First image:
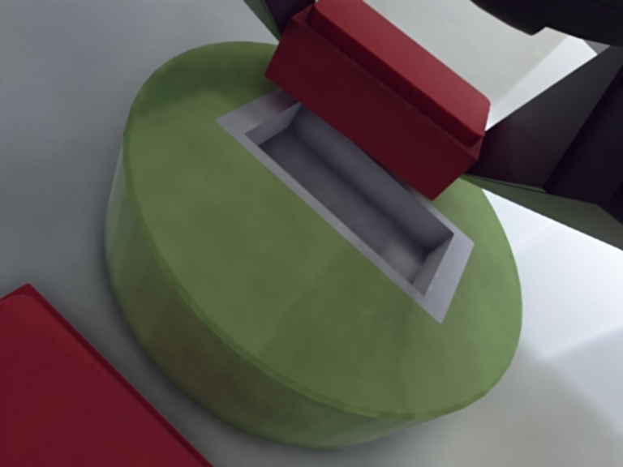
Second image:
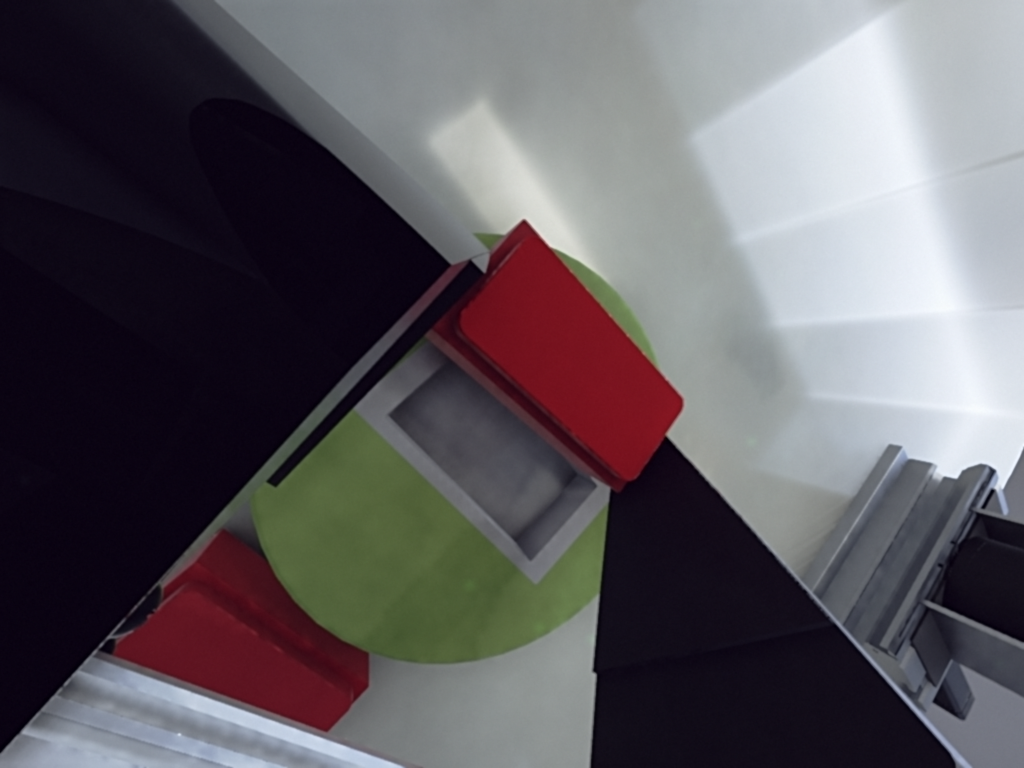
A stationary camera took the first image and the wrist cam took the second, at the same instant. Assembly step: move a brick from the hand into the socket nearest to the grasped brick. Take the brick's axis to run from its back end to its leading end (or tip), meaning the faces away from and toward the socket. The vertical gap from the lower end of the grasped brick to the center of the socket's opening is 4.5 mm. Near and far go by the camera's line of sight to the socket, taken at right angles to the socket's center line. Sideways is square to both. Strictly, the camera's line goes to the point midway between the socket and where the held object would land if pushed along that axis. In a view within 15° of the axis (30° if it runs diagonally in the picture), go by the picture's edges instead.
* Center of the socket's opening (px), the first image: [358, 188]
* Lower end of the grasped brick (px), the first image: [364, 117]
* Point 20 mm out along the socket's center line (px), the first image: [399, 140]
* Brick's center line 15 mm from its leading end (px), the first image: [391, 81]
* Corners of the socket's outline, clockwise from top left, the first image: [243, 133], [304, 99], [454, 233], [424, 296]
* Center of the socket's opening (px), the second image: [504, 455]
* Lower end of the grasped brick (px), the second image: [541, 365]
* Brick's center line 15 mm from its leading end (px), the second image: [567, 367]
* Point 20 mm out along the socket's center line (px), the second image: [533, 477]
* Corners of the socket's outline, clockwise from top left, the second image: [383, 416], [475, 335], [598, 486], [530, 562]
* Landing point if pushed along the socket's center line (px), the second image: [534, 364]
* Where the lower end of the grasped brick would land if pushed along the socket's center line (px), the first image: [357, 127]
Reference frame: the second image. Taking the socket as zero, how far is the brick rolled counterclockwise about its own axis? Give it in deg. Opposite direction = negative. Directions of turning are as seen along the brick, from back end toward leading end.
8
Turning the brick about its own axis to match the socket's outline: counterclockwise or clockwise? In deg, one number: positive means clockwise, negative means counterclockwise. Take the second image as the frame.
8
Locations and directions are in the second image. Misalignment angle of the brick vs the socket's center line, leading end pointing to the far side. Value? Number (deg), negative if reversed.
1
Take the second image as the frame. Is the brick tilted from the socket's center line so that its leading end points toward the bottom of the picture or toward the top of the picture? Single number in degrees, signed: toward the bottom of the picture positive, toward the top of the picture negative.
-1
